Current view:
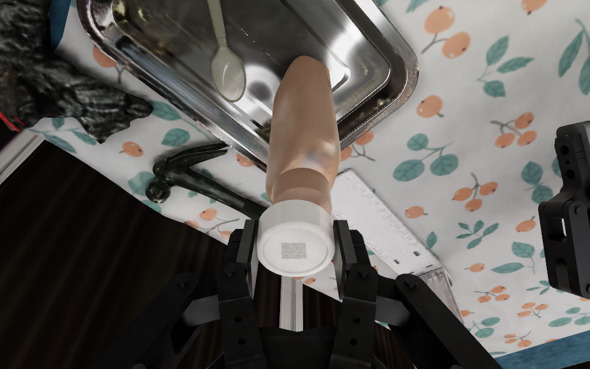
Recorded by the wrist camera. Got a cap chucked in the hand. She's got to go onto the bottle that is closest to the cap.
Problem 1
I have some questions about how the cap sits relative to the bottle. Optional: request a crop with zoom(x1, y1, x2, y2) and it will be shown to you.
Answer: zoom(230, 150, 370, 290)
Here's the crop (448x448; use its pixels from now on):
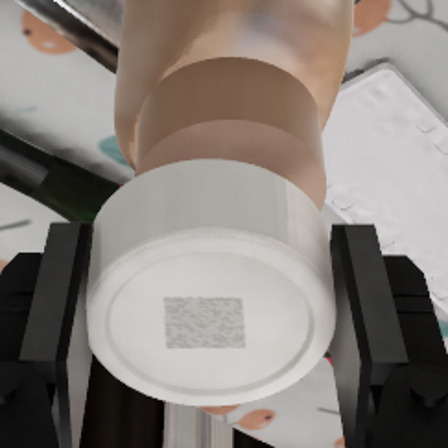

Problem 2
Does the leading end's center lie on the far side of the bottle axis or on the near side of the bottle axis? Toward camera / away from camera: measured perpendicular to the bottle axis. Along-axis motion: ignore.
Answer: near side

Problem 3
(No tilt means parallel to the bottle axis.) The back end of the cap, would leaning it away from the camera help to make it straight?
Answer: Yes

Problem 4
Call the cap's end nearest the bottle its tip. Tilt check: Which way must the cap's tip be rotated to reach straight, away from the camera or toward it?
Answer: The tip must be rotated 5° toward the camera.

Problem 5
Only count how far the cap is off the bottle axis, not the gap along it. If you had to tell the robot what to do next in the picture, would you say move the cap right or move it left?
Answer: I'd say move it right.

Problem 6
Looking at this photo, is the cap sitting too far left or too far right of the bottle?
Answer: It's sitting too far left.

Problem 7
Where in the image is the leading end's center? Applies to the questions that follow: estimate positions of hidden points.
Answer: x=209, y=250

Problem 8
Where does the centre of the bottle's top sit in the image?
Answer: x=230, y=191

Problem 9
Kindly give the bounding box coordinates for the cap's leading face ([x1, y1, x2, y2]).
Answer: [89, 158, 328, 331]

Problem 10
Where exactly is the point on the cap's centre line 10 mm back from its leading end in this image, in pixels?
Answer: x=209, y=292

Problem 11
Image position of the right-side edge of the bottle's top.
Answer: x=328, y=191

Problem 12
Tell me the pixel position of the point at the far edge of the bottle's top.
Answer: x=230, y=256

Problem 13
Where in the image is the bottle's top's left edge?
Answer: x=133, y=192

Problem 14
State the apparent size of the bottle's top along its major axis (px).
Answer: 192

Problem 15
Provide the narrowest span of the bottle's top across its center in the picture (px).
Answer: 135

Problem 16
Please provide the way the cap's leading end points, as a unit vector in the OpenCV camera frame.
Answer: [0.00, -0.60, 0.80]

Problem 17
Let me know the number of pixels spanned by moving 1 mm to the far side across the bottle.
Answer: 3.7

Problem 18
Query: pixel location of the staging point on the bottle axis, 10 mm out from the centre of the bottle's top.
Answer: x=231, y=230

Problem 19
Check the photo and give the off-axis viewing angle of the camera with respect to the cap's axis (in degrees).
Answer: 44

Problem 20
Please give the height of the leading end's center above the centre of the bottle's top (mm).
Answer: 21.3

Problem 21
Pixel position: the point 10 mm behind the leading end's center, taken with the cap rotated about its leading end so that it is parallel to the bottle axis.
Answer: x=208, y=295

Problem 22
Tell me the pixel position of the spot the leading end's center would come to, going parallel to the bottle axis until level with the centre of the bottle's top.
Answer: x=209, y=164
